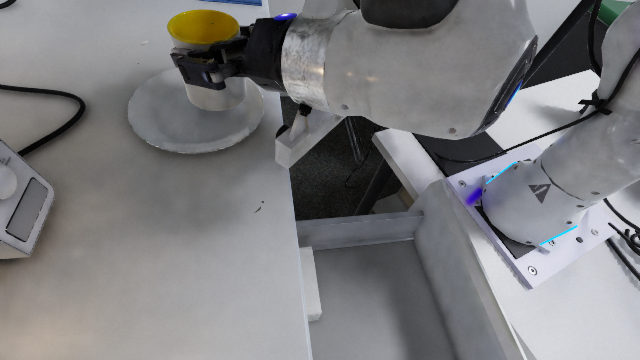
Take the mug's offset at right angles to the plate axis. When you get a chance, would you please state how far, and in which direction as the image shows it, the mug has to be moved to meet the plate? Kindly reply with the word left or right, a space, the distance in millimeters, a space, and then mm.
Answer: left 28.4 mm

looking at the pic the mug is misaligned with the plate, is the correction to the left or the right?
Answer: to the left

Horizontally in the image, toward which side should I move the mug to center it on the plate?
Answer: The left.

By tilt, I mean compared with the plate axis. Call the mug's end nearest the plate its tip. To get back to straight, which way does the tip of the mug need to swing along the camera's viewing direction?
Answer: Away from the camera

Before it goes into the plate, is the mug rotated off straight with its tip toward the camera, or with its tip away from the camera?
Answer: It's rotated with its tip toward the camera.

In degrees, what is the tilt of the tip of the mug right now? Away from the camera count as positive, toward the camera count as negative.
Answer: -2°
